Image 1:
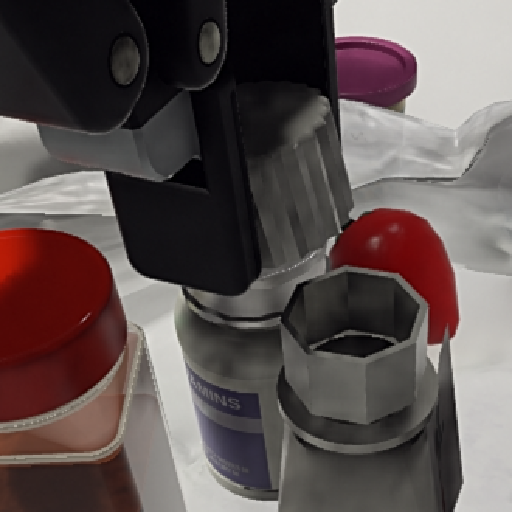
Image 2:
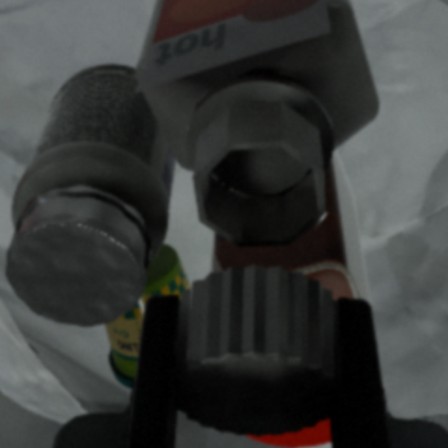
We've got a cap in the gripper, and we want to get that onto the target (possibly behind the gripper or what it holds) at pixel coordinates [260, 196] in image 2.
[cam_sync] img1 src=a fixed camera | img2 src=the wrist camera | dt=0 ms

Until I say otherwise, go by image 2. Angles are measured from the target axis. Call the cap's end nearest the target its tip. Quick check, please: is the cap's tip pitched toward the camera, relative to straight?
Yes
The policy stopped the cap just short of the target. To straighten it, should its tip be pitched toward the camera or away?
Its tip should be pitched away from the camera.
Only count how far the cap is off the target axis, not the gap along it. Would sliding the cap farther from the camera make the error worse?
Yes
